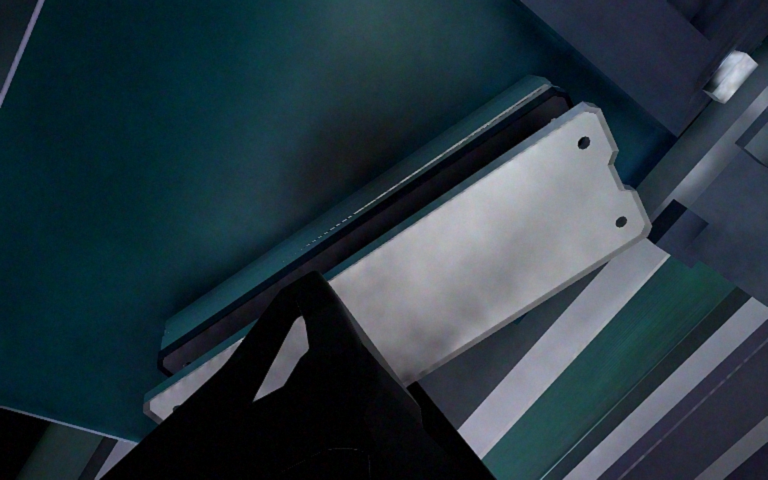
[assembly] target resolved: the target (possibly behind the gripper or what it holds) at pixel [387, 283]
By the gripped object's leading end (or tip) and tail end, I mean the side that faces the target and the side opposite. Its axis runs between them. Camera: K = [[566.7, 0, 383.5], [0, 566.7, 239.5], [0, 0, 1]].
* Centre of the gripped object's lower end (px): (396, 311)
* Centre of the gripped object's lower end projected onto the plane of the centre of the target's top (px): (386, 281)
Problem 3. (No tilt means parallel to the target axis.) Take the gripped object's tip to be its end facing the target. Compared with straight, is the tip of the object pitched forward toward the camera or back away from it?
The tip is pitched back away from the camera.
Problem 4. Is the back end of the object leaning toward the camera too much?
Yes
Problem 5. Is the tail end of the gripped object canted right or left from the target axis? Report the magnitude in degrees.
1 degree right
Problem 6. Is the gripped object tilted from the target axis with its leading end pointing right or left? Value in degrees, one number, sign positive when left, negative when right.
+1
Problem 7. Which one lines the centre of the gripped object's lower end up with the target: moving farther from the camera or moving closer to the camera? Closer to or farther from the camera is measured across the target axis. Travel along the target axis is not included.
Farther
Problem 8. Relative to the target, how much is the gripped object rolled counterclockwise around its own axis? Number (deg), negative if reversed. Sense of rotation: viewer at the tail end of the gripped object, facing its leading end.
0
